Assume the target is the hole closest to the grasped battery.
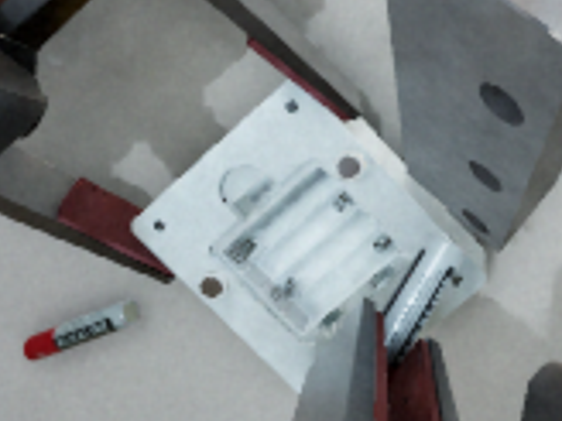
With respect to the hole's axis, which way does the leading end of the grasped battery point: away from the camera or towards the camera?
Towards
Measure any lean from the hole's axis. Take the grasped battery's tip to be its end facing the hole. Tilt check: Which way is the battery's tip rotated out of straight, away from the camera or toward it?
The tip is rotated 9° toward the camera.
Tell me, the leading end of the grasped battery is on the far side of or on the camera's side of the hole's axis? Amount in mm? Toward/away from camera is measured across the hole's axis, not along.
Can't tell exactly from this view: probably between 2.0 mm to the camera's side and 10.0 mm to the far side. A closer look or another angle would help.
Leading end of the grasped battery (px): (449,241)
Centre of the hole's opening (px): (485,176)
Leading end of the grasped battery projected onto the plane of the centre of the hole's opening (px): (492,190)
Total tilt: 13°
